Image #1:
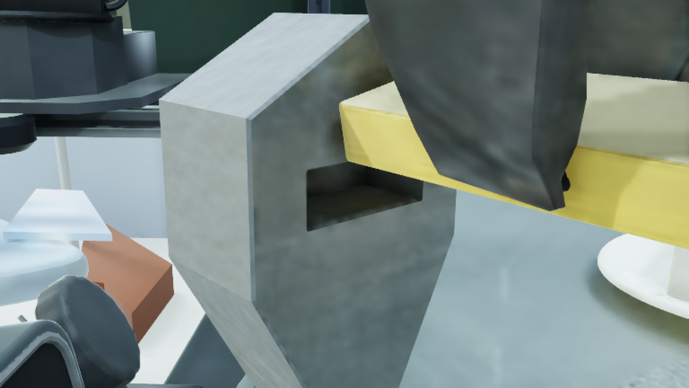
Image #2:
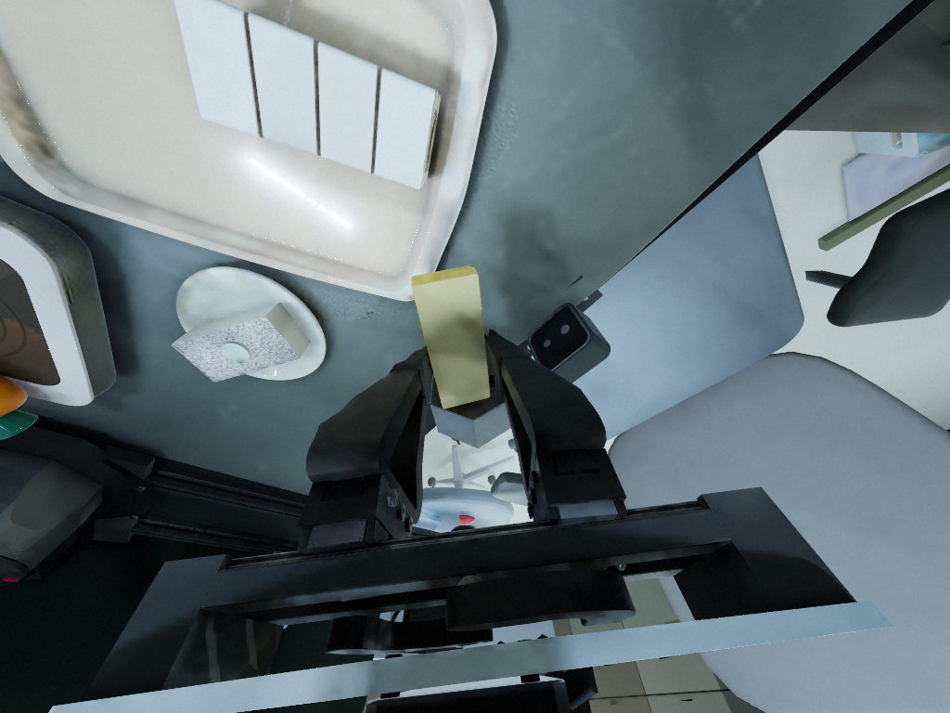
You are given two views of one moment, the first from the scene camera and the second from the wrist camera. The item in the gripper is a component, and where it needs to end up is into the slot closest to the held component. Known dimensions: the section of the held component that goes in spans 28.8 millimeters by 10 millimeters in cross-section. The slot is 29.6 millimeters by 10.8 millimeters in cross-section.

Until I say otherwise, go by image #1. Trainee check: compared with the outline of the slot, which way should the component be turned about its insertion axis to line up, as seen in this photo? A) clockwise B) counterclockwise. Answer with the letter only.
A
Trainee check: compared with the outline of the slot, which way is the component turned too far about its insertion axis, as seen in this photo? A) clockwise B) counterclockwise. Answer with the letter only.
B
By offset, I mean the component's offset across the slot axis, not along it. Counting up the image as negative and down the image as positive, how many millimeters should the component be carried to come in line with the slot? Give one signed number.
+14.9 mm
